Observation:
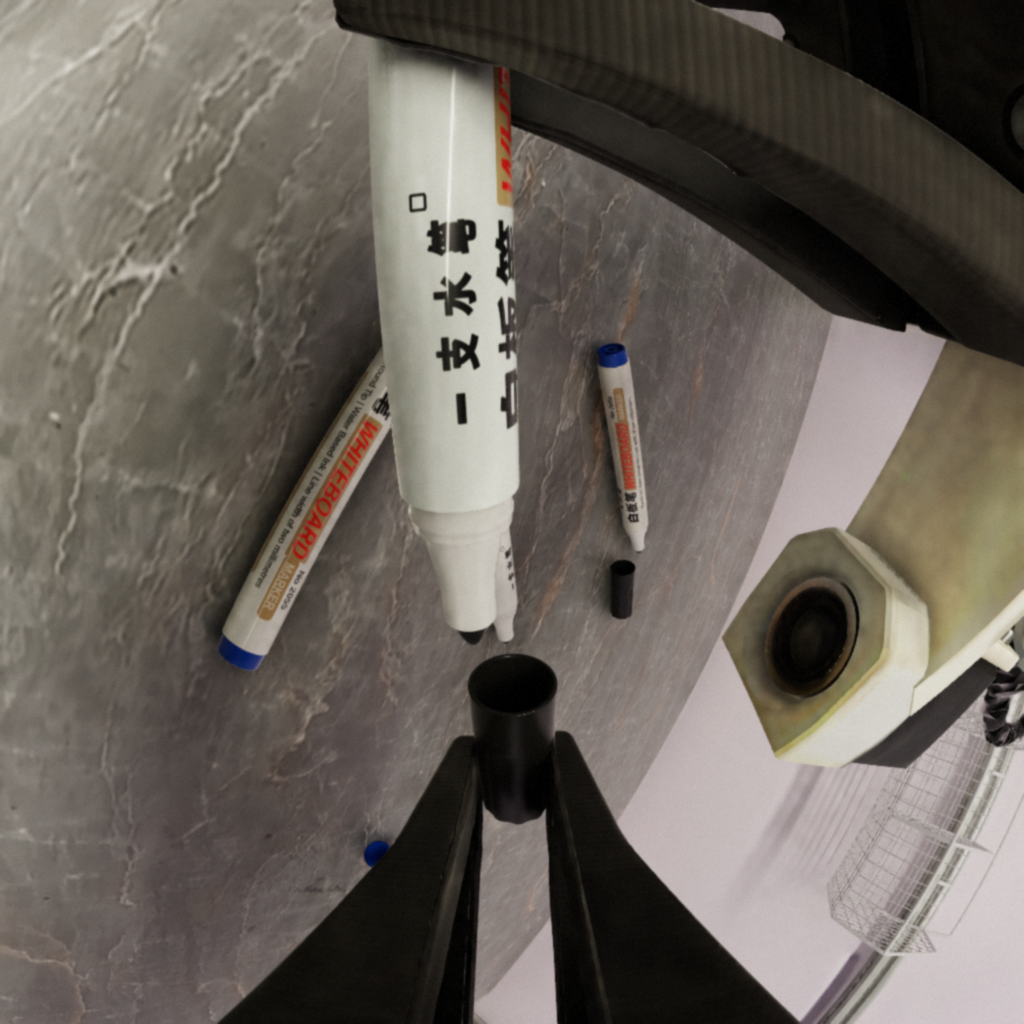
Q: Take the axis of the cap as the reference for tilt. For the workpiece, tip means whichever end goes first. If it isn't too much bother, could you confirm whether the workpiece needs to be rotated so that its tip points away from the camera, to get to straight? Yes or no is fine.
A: No
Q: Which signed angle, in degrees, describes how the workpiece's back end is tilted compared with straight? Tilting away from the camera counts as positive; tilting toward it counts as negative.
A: -2°
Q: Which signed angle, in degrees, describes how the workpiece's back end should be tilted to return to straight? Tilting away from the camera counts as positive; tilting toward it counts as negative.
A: +2°
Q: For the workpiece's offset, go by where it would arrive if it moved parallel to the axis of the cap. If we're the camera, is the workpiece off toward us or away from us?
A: toward us
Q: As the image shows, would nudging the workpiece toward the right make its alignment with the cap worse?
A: No
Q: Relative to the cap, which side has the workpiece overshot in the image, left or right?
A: Left
